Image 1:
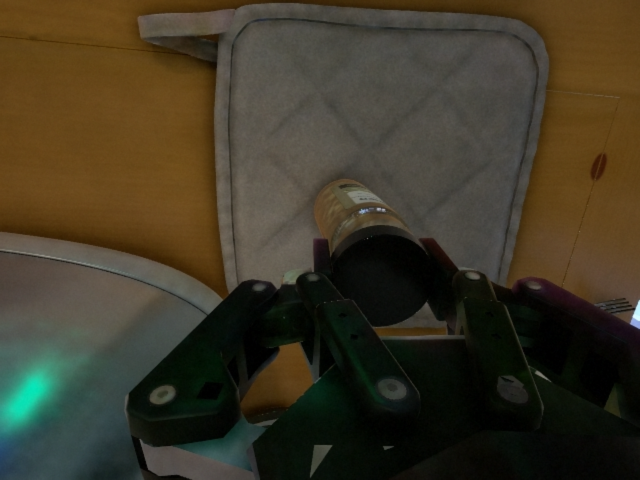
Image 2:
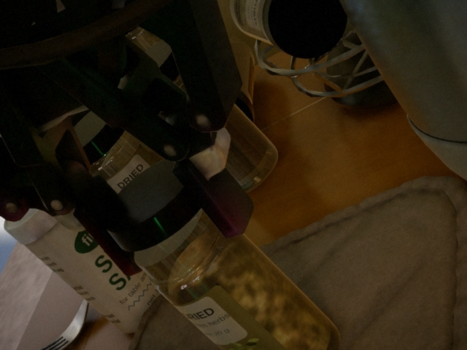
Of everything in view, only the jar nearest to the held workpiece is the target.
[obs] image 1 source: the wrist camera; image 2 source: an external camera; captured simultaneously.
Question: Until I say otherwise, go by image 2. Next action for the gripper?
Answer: Tilt the held workpiece's back end 7° down in the image, pivoting on its leading end. Shift the held workpiece 0.41 cm down in the image and 0.19 cm toward the camera. Then push it straight on.
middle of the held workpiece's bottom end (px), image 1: [377, 271]
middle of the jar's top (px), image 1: [379, 257]
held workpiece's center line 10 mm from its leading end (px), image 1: [381, 283]
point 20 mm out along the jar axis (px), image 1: [393, 277]
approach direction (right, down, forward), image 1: [-0.13, -0.34, 0.93]
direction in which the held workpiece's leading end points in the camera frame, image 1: [-0.02, -0.39, 0.92]
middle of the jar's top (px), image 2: [168, 230]
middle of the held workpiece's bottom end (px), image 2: [164, 212]
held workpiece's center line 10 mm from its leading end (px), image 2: [149, 193]
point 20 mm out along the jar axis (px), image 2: [133, 196]
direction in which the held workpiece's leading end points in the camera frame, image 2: [0.54, 0.73, 0.42]
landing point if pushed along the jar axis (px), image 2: [174, 221]
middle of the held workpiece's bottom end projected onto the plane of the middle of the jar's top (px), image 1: [374, 266]
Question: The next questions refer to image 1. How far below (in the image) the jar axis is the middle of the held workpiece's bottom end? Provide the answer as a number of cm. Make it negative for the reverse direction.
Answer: +0.40
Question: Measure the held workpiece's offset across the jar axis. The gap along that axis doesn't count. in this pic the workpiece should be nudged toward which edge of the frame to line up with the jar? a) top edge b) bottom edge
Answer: a
